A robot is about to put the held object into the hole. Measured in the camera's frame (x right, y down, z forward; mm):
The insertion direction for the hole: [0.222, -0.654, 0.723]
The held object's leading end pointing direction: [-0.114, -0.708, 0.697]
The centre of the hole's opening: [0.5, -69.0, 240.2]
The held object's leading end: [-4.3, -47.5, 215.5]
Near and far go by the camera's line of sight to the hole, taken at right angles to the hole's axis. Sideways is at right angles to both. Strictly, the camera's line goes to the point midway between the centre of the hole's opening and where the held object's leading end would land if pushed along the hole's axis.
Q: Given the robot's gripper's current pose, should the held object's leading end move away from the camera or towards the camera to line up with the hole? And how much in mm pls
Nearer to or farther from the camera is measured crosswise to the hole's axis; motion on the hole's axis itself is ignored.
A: Away, 1.6 mm
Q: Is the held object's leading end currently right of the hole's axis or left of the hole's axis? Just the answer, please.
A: Right
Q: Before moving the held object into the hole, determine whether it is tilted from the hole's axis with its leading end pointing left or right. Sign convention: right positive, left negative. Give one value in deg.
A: -19
